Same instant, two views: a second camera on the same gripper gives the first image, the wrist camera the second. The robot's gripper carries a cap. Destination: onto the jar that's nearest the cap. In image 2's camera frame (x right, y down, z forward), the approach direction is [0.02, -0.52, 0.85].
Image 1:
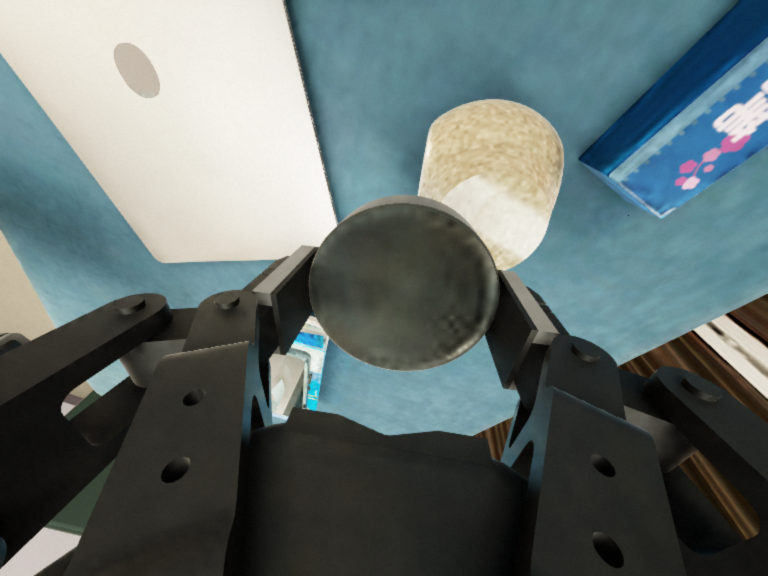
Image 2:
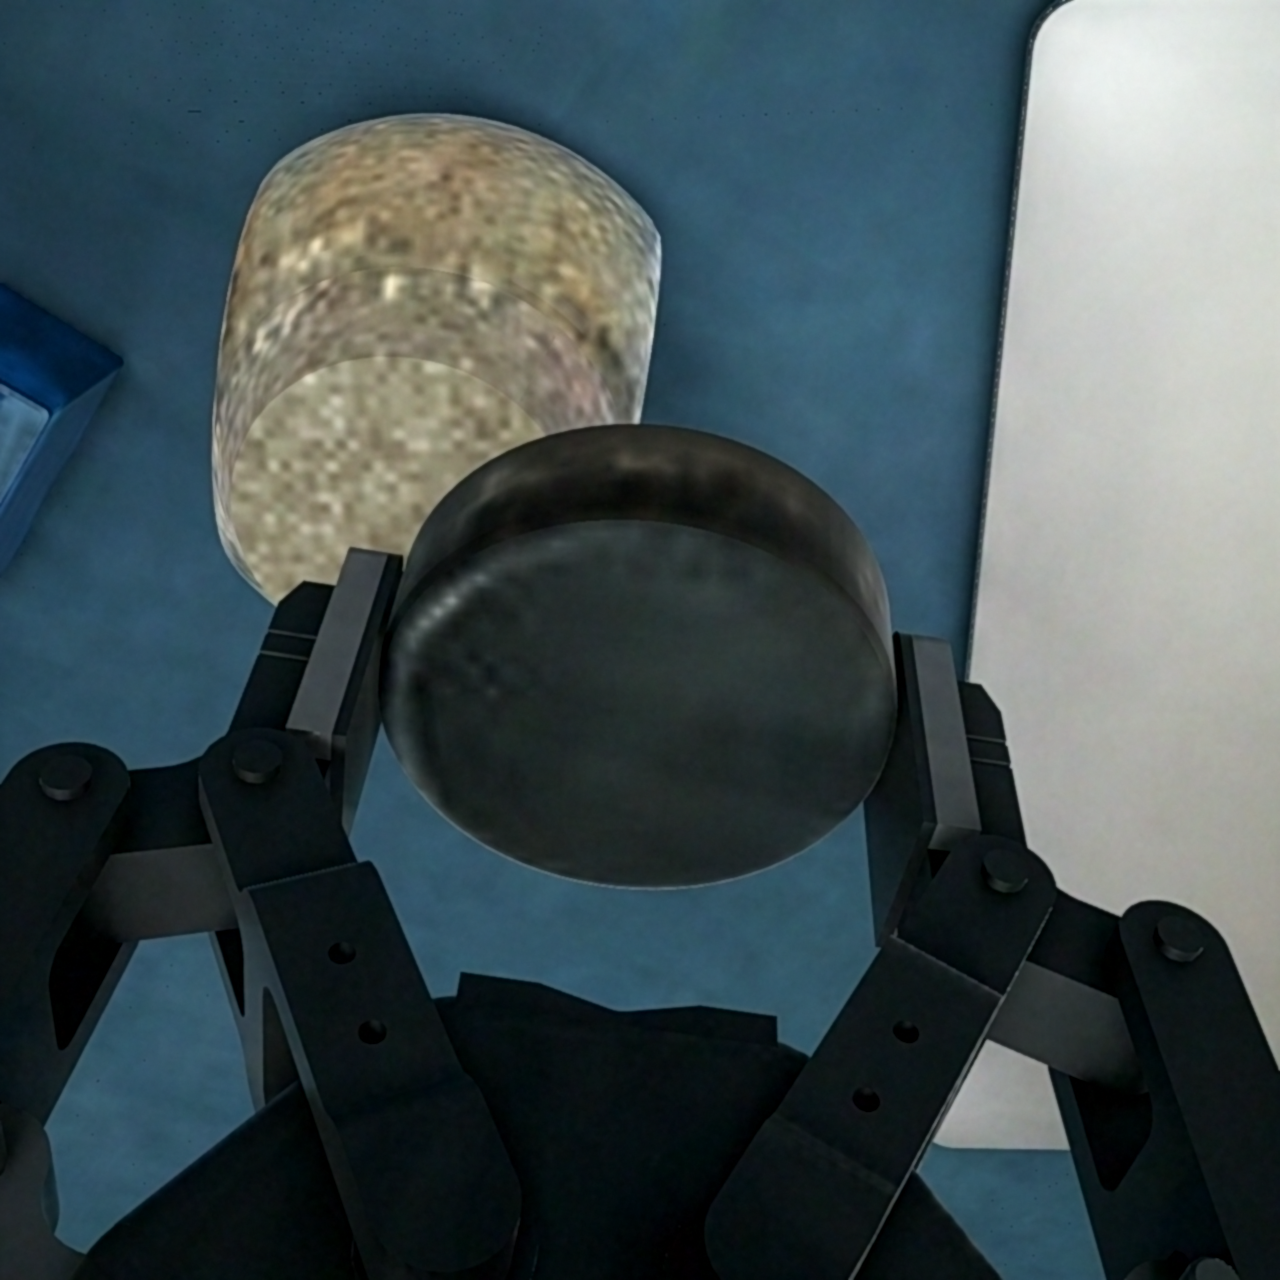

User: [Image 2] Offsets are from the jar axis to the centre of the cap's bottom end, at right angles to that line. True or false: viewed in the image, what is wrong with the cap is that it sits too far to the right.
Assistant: True

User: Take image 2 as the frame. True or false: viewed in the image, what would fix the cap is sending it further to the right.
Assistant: False

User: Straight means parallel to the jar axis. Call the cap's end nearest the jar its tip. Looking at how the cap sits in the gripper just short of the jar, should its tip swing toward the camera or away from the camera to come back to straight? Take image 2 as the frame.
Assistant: Its tip should swing 10° away from the camera.

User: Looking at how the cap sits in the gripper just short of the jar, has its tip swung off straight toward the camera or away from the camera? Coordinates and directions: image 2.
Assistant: Its tip has swung 10° toward the camera.
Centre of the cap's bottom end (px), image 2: (643, 627)

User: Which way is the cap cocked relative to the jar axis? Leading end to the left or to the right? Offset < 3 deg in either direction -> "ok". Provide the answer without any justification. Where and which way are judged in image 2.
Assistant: ok

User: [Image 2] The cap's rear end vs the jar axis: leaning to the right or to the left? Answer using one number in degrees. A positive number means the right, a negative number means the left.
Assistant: -1
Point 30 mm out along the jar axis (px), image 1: (499, 262)
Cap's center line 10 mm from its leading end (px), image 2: (638, 677)
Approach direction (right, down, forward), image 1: [0.14, -0.61, 0.78]
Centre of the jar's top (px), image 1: (486, 229)

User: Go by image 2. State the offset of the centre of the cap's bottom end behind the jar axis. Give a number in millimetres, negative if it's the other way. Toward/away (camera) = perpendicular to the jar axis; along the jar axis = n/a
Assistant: -10.7

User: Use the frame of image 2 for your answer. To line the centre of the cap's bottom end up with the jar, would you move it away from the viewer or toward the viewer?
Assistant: Away
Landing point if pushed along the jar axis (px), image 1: (408, 237)
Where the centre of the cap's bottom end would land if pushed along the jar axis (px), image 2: (647, 503)
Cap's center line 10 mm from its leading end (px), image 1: (401, 290)
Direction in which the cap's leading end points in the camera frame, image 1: [0.11, -0.47, 0.88]
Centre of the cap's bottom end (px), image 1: (402, 279)
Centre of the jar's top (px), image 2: (404, 520)
